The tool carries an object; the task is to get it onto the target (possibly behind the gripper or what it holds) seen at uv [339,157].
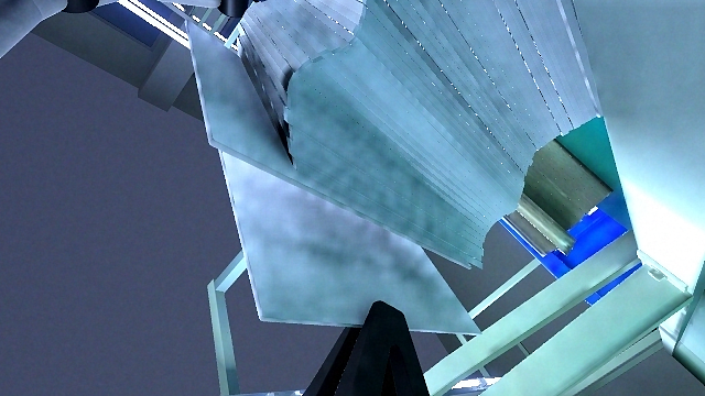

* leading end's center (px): (360, 234)
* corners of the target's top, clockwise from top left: (183, 21), (380, 160), (470, 271), (206, 146)
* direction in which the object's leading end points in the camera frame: [0.66, -0.70, -0.29]
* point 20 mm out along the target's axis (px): (314, 185)
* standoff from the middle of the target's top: 22.8 mm
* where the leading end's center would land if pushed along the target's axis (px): (390, 204)
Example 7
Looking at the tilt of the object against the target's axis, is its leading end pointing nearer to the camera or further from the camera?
nearer
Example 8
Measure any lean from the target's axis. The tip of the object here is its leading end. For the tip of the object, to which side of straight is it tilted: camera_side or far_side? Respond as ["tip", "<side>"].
["tip", "camera_side"]
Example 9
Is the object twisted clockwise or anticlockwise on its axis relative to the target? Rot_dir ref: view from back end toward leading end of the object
clockwise
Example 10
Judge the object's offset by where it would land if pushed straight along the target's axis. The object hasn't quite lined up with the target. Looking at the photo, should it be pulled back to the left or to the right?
It should be pulled back to the left.
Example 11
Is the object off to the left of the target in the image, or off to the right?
It's off to the right.
